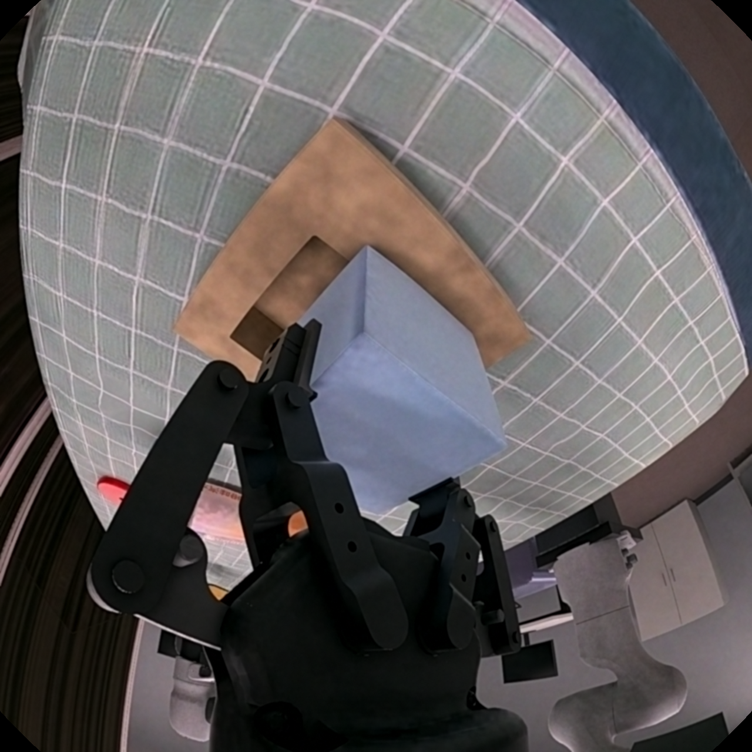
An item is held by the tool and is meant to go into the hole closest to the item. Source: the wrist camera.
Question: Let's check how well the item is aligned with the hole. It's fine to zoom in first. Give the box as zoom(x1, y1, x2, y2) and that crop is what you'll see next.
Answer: zoom(170, 90, 620, 540)
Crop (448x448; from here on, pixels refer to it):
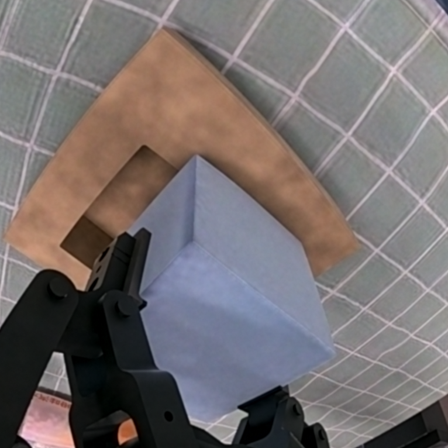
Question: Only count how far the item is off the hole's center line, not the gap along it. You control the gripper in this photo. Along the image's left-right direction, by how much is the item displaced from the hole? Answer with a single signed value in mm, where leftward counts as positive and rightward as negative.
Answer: -23.9 mm
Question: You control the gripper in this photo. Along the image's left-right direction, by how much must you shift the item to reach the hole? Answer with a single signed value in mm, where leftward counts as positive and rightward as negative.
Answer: +23.9 mm
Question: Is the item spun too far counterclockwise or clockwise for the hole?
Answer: Counterclockwise
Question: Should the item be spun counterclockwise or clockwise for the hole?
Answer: Clockwise
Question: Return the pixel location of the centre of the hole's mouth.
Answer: (153, 245)
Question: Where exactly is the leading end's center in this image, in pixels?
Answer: (201, 248)
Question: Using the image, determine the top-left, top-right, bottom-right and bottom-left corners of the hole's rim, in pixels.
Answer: (146, 141), (261, 245), (160, 318), (54, 248)
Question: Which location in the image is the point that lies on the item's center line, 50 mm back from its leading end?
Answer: (202, 324)
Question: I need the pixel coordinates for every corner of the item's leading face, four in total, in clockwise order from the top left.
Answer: (198, 150), (301, 242), (205, 318), (104, 255)
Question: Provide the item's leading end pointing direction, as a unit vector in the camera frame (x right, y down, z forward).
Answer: [-0.01, -0.66, 0.75]
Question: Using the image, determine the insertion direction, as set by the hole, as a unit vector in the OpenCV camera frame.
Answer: [0.00, -0.67, 0.74]
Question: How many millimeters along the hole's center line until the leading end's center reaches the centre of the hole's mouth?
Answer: 1.1 mm
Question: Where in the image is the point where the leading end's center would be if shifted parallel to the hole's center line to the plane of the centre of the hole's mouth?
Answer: (201, 246)
